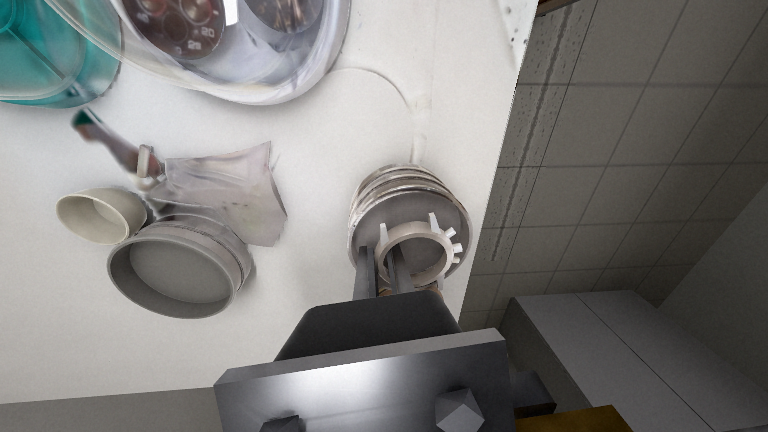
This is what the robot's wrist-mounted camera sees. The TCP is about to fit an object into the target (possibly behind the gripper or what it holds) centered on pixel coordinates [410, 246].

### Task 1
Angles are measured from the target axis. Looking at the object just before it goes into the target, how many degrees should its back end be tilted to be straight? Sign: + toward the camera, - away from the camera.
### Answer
+4°

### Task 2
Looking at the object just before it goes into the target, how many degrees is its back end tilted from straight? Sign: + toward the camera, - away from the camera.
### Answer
-4°

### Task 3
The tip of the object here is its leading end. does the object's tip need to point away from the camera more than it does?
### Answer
yes
